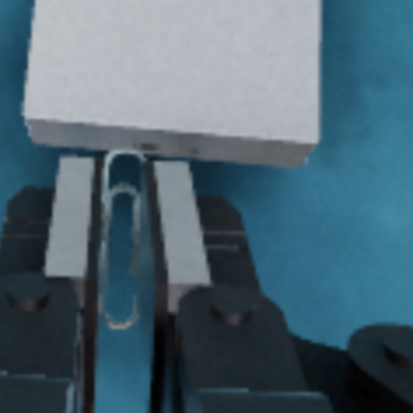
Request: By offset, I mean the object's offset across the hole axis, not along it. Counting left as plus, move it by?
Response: -6.3 mm
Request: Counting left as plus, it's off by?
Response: 6.3 mm
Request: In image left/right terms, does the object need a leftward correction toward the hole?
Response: No
